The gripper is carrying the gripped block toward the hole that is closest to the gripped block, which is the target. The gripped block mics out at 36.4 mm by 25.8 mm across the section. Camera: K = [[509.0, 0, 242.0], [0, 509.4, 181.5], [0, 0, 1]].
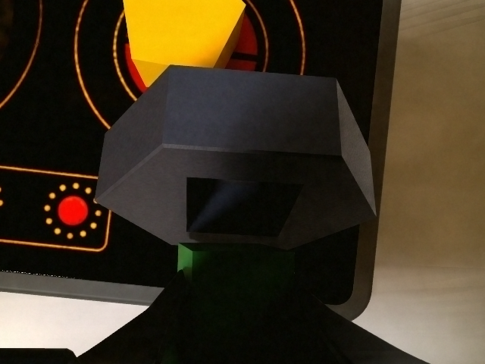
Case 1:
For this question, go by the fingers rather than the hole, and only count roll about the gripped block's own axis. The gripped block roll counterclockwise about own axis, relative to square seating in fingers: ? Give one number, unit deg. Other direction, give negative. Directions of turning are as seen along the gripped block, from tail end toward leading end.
-9
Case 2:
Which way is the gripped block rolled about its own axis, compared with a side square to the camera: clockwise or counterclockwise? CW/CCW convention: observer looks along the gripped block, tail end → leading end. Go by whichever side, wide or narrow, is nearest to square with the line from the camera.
clockwise
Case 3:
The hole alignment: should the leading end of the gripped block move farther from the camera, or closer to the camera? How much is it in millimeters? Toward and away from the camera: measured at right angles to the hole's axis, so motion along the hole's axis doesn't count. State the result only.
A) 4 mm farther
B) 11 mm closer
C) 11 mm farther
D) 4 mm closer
D
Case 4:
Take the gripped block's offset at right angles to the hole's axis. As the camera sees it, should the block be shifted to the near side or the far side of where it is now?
the near side
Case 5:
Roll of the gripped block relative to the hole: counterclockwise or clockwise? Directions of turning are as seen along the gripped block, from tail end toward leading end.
clockwise
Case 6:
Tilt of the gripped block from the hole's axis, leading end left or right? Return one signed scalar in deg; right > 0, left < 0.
0
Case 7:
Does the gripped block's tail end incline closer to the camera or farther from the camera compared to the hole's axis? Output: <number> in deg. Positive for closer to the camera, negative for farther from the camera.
-22
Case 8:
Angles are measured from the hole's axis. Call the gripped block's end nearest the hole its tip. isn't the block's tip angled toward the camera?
yes
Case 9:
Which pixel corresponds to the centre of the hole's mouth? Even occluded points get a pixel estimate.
(238, 210)
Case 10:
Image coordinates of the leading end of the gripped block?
(230, 246)
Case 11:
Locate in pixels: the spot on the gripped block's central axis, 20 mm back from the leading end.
(228, 318)
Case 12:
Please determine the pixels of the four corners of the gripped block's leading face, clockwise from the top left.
(178, 242), (259, 243), (294, 251), (192, 250)
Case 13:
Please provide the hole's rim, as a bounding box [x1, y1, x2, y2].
[186, 177, 304, 236]
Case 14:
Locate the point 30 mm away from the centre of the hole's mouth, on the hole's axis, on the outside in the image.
(235, 319)
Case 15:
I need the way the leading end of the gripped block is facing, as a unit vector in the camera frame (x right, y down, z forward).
[0.02, -1.00, 0.07]
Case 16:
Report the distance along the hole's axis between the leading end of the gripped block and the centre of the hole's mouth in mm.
9 mm
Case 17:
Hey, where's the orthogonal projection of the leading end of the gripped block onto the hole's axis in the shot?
(237, 242)
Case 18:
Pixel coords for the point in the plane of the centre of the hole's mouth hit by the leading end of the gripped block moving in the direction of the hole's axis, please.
(231, 216)
